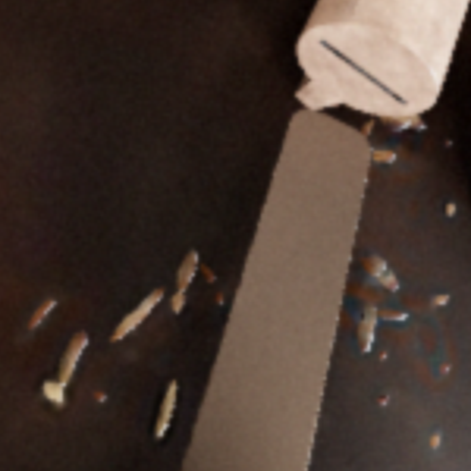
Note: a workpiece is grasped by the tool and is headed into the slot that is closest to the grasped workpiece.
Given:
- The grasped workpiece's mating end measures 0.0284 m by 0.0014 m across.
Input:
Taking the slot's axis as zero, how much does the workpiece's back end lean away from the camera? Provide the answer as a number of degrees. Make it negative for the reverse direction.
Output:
0
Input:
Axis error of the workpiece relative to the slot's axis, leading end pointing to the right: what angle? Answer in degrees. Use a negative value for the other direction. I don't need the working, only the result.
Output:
-8
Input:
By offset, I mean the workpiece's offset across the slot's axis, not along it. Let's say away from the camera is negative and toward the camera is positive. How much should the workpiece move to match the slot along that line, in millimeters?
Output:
+8 mm
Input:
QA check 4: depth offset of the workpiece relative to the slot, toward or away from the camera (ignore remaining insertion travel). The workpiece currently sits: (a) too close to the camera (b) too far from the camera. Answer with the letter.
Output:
b
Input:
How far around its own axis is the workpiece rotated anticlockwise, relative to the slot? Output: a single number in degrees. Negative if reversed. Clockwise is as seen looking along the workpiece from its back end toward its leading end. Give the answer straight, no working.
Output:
5
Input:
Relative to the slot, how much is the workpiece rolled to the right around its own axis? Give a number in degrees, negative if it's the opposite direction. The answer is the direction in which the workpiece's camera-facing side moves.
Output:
-5
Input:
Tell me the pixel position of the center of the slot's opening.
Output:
[364, 73]
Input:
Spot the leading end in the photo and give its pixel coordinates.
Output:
[336, 120]
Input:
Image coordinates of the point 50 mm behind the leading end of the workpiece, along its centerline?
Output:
[293, 284]
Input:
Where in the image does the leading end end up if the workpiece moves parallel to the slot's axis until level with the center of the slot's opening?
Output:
[352, 82]
